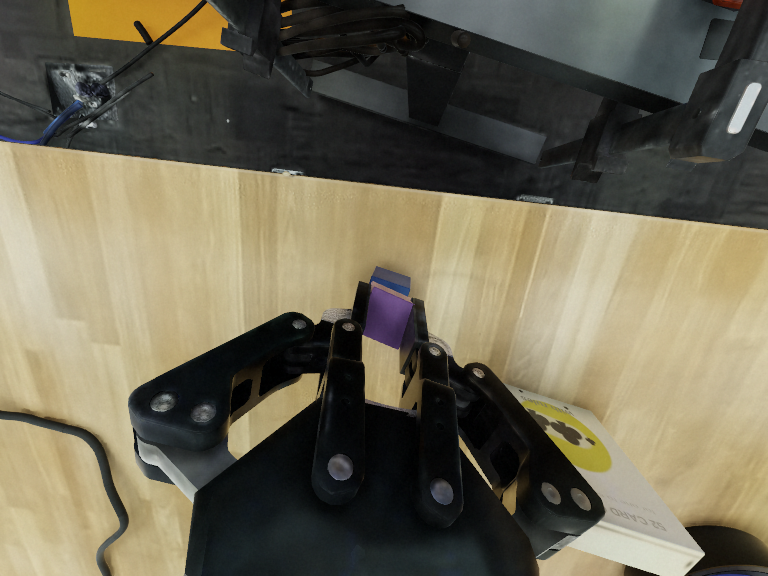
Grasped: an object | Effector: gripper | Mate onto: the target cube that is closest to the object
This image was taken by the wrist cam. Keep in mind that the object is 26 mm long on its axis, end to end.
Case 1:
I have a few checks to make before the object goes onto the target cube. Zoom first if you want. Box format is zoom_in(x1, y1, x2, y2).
zoom_in(330, 270, 430, 370)
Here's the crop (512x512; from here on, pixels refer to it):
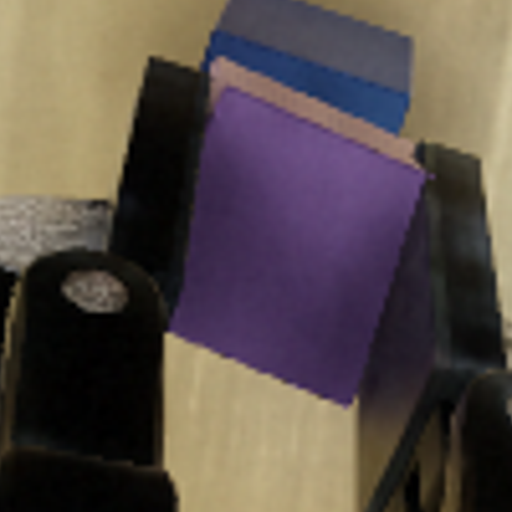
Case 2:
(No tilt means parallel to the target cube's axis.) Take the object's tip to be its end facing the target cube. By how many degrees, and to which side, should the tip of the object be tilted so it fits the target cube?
7° to the right
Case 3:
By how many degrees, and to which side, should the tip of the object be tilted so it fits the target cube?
7° to the right
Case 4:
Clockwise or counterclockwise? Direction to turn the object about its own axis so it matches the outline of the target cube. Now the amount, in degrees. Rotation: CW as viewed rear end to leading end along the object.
7° counterclockwise
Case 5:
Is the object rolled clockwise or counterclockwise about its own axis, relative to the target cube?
Clockwise
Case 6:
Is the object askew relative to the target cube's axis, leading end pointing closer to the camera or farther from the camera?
Farther
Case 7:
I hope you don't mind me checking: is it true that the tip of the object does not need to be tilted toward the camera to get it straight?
No
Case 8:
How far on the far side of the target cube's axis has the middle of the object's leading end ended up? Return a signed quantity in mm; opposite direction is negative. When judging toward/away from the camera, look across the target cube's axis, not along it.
1
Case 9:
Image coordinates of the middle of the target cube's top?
[280, 156]
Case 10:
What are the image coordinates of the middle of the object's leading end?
[271, 199]
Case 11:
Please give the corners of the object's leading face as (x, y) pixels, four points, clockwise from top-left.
[216, 54], [416, 144], [324, 339], [125, 254]
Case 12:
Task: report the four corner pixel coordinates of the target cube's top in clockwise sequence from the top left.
[211, 27], [415, 96], [346, 280], [151, 214]
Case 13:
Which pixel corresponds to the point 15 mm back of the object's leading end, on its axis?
[281, 227]
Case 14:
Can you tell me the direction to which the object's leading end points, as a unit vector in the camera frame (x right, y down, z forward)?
[-0.07, -0.13, 0.99]
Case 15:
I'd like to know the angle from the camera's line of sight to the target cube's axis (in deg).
21
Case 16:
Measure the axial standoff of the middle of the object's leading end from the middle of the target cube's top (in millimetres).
12
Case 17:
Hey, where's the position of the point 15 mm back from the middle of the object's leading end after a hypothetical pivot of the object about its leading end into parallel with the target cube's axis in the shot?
[257, 251]
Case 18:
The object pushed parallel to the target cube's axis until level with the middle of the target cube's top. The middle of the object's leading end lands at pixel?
[279, 163]
